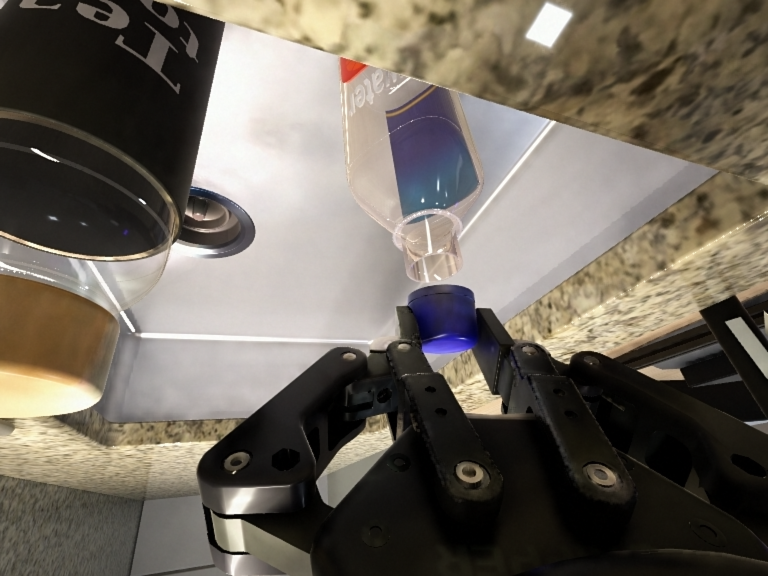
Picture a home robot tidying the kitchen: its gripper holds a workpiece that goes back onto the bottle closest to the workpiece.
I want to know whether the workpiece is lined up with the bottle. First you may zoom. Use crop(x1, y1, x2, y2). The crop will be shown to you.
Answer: crop(370, 240, 510, 380)
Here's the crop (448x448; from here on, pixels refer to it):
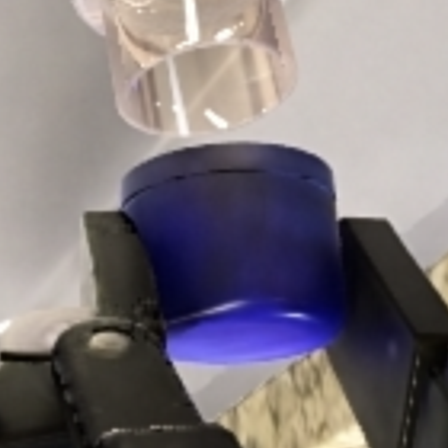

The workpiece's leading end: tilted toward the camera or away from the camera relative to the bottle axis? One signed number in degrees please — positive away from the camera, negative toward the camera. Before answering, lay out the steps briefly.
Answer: Leading end at (224, 183)
20 mm back along its center line: (234, 319)
If it were straight, that would be at (251, 313)
The difference has a component of 4.6 px away from the camera
At about 2.59 px/mm, that's 4.6 / 2.59 = 1.8 mm
Its tail end leans asin(1.8 / 20) = 5° that way, so its leading end points toward the camera
=> -5

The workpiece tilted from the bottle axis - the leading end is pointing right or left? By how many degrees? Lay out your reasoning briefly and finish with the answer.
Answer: Leading end at (224, 183)
20 mm back along its center line: (234, 319)
If it were straight, that would be at (251, 313)
The difference has a component of 17.2 px left
At about 7.41 px/mm, that's 17.2 / 7.41 = 2.3 mm
Its tail end leans asin(2.3 / 20) = 7° that way, so its leading end points right
=> right, 7°

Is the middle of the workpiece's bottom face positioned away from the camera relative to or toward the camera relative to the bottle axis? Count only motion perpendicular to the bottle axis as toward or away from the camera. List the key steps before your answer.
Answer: Leading end at (224, 183), bottle at (207, 90)
Gap along the axis ≈ 8.2 mm
Pushed straight on, it lands at (214, 135)
Its miss has a component of 45.6 px away from the camera
Scale that way ≈ 3.53 px/mm
Offset = 45.6 / 3.53 = 12.9 mm
=> away
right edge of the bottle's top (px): (299, 70)
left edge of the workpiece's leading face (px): (119, 193)
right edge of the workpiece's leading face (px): (333, 174)
